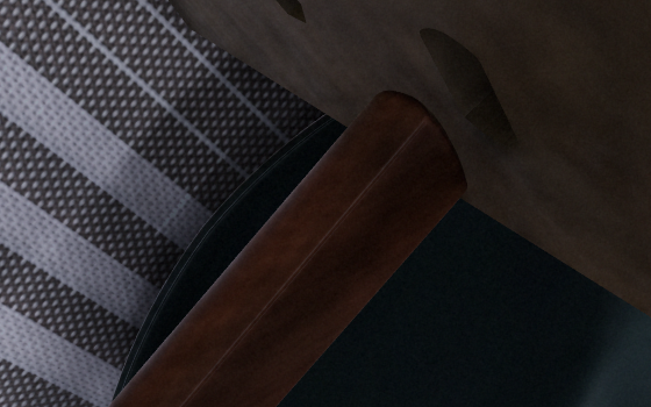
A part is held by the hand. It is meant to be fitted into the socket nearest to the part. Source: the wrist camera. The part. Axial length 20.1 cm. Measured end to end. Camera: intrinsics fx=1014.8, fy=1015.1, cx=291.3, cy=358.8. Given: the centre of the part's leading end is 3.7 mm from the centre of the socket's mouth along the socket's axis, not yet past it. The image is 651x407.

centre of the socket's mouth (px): [469, 89]
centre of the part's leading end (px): [434, 128]
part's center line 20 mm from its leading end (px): [327, 252]
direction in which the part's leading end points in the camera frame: [0.64, -0.76, 0.11]
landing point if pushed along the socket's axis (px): [456, 106]
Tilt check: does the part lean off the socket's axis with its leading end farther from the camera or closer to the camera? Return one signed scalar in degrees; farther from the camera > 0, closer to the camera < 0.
6
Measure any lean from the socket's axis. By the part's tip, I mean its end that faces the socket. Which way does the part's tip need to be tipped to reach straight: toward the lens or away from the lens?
Toward the lens, by 6°.
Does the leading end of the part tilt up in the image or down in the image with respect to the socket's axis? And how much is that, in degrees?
4 degrees up
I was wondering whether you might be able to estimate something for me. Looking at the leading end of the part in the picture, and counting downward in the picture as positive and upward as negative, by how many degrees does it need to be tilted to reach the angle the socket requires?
+4°
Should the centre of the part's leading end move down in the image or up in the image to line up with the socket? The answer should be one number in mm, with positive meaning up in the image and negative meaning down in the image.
0.3
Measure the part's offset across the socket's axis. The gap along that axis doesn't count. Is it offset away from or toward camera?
Away
